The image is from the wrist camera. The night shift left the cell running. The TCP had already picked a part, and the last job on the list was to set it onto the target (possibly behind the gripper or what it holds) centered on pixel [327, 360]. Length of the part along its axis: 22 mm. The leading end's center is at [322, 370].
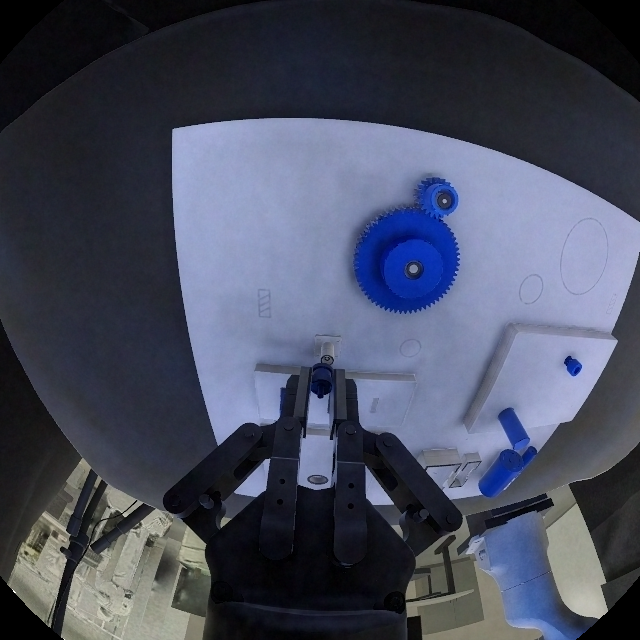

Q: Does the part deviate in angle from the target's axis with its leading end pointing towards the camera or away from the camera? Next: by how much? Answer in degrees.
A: 3° towards

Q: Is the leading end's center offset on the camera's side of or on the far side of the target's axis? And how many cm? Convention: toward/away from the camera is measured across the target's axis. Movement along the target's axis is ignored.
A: 0.67 cm to the far side

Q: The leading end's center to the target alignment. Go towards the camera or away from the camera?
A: towards

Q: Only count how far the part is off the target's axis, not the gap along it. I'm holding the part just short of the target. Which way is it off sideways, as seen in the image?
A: Left.

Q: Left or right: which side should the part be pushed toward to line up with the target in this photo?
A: right
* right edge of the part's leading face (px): [333, 371]
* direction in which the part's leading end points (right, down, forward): [0.05, -0.52, 0.85]
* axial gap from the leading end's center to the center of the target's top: 0.20 cm
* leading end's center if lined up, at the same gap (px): [327, 362]
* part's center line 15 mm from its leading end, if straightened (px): [321, 386]
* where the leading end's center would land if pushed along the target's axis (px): [322, 368]
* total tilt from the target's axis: 3°
